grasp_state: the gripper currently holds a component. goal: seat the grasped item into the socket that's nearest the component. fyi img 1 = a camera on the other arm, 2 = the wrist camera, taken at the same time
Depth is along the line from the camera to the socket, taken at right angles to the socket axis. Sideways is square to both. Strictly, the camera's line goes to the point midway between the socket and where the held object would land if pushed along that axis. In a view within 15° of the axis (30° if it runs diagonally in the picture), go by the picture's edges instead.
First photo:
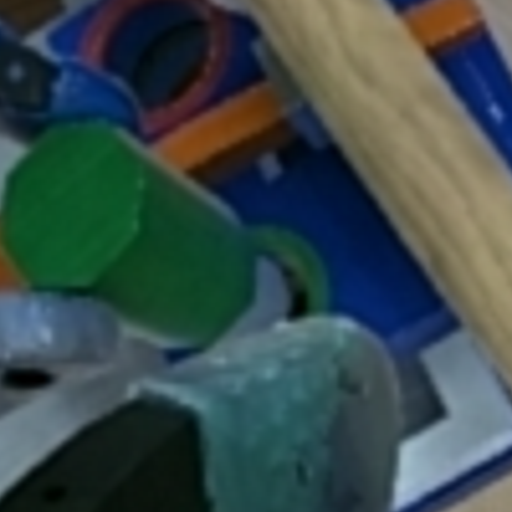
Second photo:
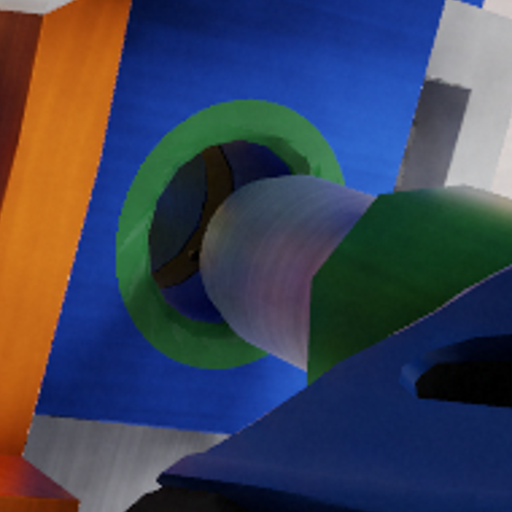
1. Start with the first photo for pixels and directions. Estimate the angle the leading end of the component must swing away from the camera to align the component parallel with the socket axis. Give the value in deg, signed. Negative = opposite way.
1

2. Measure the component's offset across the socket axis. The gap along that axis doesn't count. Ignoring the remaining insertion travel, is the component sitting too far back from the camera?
No.
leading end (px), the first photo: (252, 308)
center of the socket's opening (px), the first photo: (256, 302)
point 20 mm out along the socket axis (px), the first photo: (210, 276)
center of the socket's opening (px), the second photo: (236, 236)
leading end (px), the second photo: (262, 250)
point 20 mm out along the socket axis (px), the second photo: (360, 287)
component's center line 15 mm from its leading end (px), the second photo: (353, 289)
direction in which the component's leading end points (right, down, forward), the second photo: [-0.55, -0.23, 0.80]
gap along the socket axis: 2.5 mm
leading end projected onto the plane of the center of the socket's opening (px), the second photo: (247, 244)
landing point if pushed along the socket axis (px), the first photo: (257, 311)

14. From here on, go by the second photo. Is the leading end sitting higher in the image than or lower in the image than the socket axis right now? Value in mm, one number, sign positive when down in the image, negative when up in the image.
0.3
